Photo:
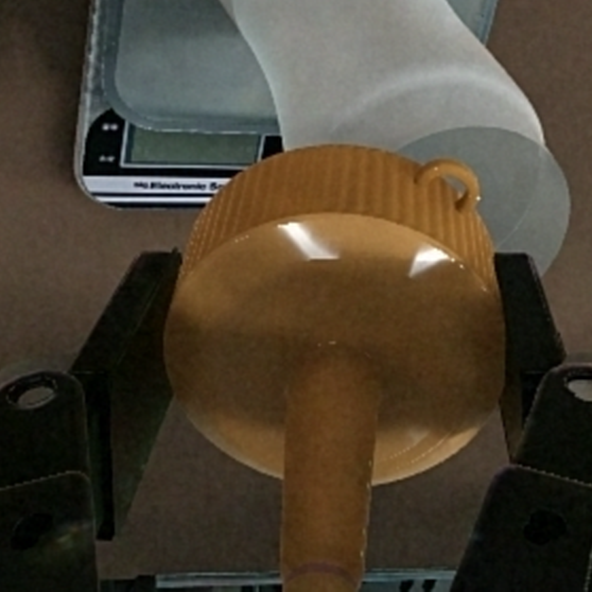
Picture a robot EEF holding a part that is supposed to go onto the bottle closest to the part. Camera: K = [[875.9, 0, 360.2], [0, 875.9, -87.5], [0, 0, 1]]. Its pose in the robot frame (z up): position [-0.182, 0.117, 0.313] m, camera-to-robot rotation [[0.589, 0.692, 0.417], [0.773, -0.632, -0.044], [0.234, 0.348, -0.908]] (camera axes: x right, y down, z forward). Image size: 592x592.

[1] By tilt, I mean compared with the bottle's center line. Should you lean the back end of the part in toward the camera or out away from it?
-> away
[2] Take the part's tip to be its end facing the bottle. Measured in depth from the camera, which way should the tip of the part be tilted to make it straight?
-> Toward the camera
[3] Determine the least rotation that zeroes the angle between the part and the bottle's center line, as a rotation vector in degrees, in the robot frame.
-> [-10, 11, 0]
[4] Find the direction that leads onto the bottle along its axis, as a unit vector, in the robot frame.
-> [0.00, 0.00, -1.00]
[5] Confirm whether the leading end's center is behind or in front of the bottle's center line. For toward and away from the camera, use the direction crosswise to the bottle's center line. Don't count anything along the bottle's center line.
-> in front
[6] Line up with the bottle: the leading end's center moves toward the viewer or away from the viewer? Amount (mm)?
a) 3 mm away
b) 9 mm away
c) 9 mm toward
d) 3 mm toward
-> b
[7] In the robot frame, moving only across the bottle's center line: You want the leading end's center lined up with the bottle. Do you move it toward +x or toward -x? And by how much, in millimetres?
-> +x, 15 mm
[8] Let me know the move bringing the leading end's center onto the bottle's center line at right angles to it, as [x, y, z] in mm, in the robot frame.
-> [15.3, 16.8, 0.0]
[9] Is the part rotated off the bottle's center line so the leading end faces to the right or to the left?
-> right
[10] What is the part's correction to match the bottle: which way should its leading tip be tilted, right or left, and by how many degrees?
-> Left, 13 degrees
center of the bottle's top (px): (429, 190)
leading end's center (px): (340, 277)
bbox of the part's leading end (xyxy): [186, 143, 496, 397]
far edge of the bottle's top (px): (460, 277)
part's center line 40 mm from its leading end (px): (326, 499)
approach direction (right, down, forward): [-0.23, -0.35, 0.91]
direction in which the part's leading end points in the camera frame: [0.02, -0.32, 0.95]
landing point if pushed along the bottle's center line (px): (317, 199)
